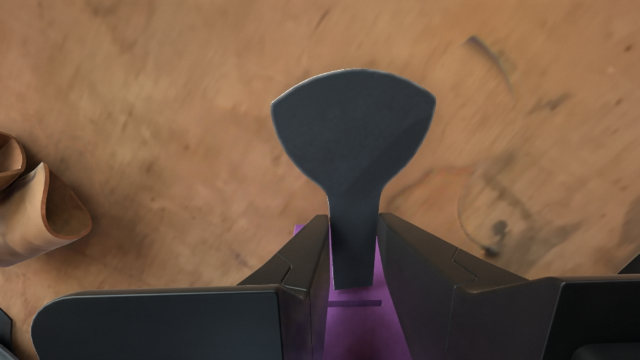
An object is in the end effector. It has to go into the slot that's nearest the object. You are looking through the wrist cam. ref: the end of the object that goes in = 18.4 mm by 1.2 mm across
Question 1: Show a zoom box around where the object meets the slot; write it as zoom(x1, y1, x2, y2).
zoom(210, 50, 520, 360)
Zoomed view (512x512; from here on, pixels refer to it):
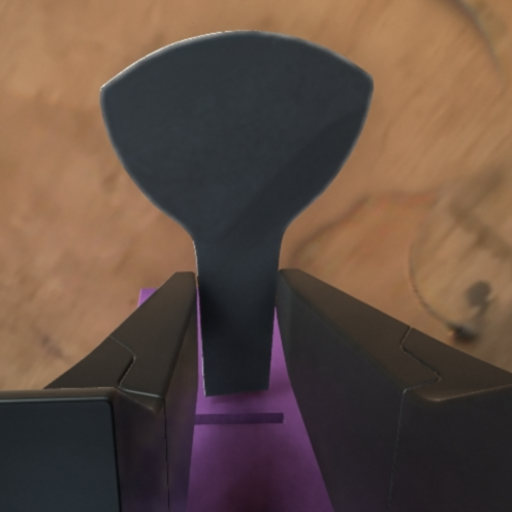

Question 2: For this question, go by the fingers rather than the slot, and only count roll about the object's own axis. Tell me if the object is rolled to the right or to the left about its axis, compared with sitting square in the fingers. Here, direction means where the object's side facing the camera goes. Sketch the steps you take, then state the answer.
Across its leading end, its midline runs from (204, 395) to (268, 388)
Square in the fingers, that would run from (204, 392) to (268, 391)
So it's rolled about 7° to the right
Final answer: Right

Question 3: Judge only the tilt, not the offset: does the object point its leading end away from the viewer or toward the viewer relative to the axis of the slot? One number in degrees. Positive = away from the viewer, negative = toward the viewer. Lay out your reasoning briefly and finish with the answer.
If it were straight, the object would be seen about 52° from end-on
It's seen about 52° from end-on
Its rear end leans 52 - 52 = 0°
Final answer: 0

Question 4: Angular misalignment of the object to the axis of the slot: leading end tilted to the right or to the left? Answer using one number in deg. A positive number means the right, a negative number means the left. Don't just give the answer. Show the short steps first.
Leading end at (236, 391)
50 mm back along its center line: (238, 164)
If it were straight, that would be at (237, 163)
The difference has a component of 1.9 px to the right
At about 5.52 px/mm, that's 1.9 / 5.52 = 0.3 mm
Its rear end leans asin(0.3 / 50) = 0° that way
Final answer: 0

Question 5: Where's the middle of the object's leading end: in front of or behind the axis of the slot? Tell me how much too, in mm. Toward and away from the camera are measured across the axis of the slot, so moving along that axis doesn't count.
Behind, 6.2 mm

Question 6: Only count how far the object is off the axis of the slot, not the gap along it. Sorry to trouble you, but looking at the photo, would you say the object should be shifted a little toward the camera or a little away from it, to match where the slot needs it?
toward

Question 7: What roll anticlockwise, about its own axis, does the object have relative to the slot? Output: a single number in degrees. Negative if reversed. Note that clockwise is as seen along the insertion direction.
8

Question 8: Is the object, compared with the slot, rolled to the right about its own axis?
Yes

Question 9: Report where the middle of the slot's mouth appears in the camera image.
(234, 418)

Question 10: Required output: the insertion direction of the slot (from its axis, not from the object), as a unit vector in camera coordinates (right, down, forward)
[0.03, 0.94, 0.34]

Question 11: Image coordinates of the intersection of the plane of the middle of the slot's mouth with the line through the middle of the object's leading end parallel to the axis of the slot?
(236, 398)

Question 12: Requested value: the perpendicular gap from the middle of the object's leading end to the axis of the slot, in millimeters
6.3 mm
